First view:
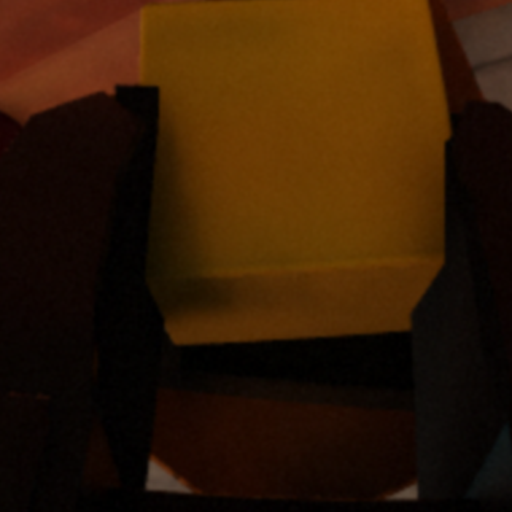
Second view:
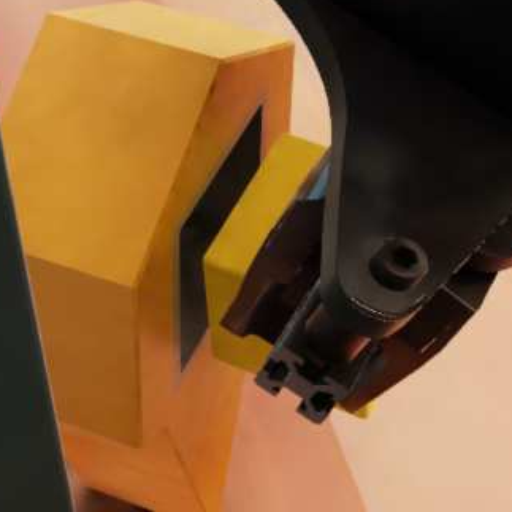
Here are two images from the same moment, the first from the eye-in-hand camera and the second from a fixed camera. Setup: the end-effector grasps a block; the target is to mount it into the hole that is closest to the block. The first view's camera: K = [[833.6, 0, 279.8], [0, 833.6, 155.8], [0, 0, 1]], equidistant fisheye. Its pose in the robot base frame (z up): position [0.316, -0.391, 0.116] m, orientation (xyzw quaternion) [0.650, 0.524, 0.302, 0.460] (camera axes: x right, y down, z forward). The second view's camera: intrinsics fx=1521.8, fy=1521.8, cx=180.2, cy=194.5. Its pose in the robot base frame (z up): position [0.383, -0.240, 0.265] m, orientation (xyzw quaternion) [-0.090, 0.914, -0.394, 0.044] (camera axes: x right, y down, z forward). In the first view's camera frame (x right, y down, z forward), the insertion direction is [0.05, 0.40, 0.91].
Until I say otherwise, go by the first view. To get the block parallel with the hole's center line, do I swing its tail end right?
no
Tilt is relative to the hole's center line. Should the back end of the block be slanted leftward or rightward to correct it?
It should be slanted leftward.
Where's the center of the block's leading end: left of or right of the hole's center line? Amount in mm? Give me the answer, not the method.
left, 1.5 mm
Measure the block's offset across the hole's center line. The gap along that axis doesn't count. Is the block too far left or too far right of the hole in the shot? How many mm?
Left, 1.5 mm
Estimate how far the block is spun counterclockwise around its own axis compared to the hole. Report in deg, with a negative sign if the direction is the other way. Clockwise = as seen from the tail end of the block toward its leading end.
+10
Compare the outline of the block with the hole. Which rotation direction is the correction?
Clockwise
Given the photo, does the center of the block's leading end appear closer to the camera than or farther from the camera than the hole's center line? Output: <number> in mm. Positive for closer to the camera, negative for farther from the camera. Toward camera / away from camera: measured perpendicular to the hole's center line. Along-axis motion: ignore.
-2.3
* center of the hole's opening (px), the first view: x=302, y=250
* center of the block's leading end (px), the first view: x=287, y=225
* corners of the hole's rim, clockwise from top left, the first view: x=189, y=123, x=440, y=141, x=428, y=391, x=153, y=366
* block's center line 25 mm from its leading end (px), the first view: x=294, y=139
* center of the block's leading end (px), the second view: x=245, y=245
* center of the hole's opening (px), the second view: x=221, y=238
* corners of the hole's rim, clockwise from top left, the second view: x=262, y=101, x=256, y=244, x=180, y=375, x=179, y=231
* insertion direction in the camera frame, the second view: [-0.91, -0.27, 0.30]
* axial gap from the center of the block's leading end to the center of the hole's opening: 3.6 mm
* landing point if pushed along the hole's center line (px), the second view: x=226, y=239
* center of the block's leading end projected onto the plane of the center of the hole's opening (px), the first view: x=288, y=234
